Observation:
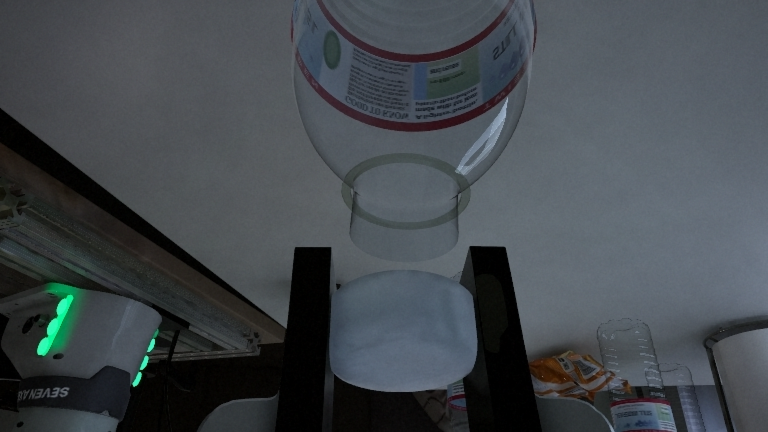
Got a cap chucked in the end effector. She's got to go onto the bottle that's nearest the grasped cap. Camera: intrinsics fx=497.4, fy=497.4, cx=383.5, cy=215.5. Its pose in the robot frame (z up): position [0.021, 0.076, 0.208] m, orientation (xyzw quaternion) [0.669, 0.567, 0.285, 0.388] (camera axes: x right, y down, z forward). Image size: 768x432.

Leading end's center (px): [400, 309]
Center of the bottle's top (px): [403, 237]
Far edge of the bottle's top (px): [402, 262]
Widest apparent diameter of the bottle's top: 109 px
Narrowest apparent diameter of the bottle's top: 55 px
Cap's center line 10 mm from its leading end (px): [402, 358]
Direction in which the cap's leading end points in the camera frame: [-0.01, -0.77, 0.64]
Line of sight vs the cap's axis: 61°
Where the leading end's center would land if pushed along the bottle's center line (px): [403, 242]

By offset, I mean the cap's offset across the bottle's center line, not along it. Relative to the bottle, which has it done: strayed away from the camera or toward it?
away

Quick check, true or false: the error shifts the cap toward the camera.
False

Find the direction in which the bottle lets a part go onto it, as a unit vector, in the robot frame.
[0.00, 0.00, -1.00]

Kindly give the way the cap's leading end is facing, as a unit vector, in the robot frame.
[0.11, -0.09, -0.99]

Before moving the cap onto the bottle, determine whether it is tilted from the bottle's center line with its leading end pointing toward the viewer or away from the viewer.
Away

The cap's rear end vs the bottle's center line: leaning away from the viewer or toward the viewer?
Toward

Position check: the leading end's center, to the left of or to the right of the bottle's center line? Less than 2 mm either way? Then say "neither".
neither

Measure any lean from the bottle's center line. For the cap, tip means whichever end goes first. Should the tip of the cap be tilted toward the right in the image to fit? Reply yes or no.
yes

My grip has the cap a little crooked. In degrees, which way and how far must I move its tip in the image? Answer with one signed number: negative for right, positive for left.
-4°

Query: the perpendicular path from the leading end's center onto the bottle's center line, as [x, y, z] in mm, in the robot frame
[-2.0, 0.3, 0.0]
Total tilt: 8°
